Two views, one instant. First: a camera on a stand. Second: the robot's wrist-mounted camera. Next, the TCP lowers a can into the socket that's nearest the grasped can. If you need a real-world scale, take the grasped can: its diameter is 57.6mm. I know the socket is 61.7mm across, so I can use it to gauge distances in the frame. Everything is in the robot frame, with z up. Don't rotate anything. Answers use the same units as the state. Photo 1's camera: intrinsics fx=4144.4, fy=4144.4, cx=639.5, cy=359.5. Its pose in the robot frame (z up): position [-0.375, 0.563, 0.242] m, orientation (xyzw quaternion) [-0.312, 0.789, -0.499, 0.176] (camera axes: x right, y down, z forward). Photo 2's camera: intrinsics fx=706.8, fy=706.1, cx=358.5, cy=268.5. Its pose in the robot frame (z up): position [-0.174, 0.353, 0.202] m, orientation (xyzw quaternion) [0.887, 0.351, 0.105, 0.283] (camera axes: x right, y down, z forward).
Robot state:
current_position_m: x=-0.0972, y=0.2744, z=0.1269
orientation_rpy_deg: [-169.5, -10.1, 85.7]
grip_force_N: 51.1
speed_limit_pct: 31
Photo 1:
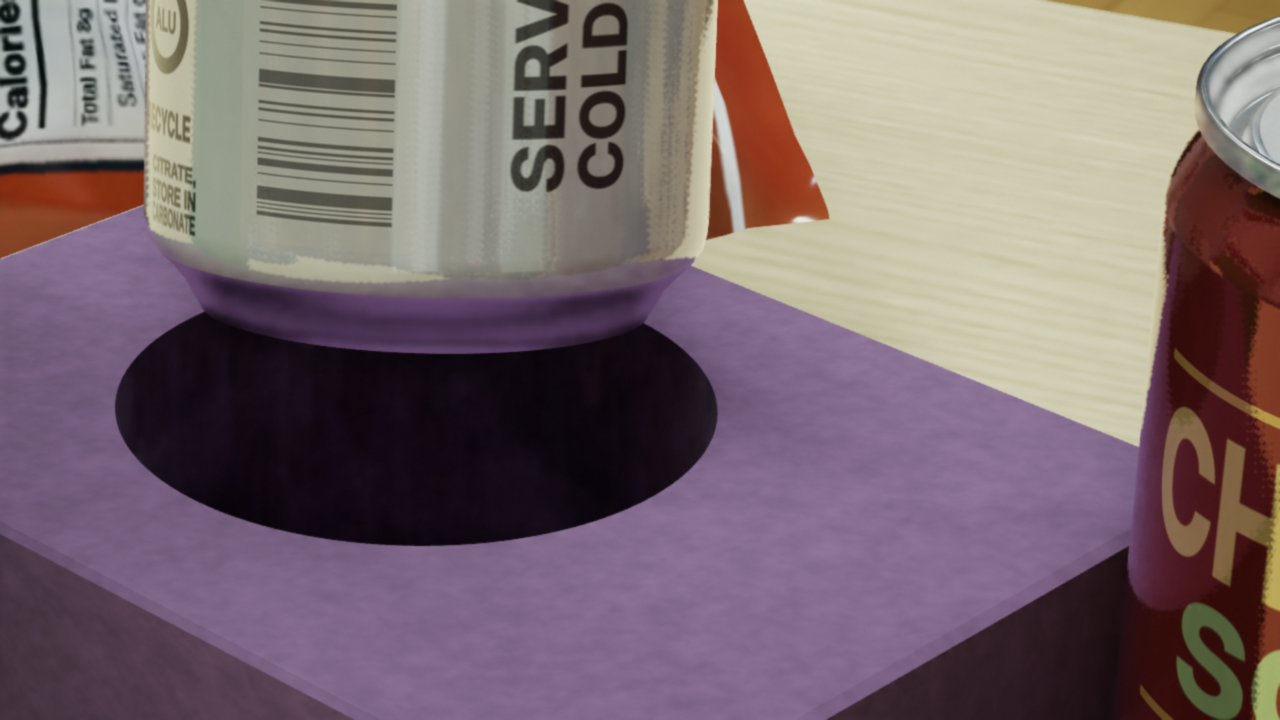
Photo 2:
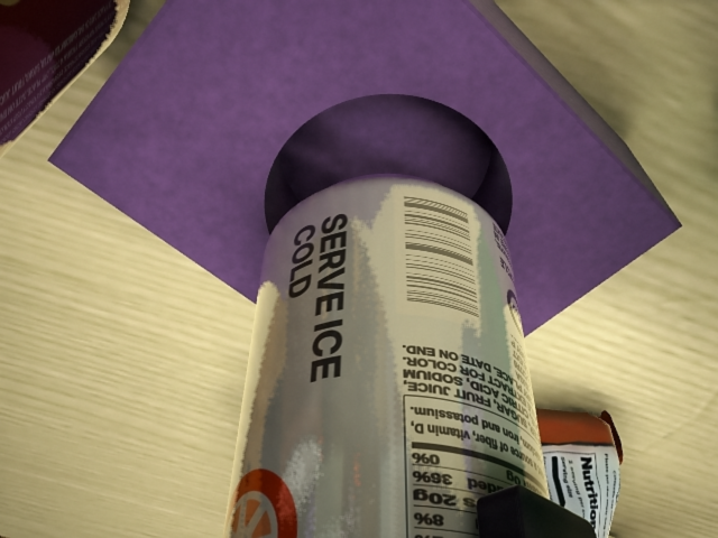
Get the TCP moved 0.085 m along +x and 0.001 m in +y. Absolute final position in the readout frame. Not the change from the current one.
x=-0.0122, y=0.2754, z=0.1269
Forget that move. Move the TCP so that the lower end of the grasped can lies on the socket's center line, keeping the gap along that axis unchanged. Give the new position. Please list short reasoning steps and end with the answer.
Now at x=-0.0972, y=0.2744, z=0.1269
Move by x=-0.0021, y=0.0030, z=0.0000
x: -0.0972 - 0.0021 = -0.0993
y: 0.2744 + 0.0030 = 0.2774
z: 0.1269 + 0.0000 = 0.1269
So: x=-0.0993, y=0.2774, z=0.1269
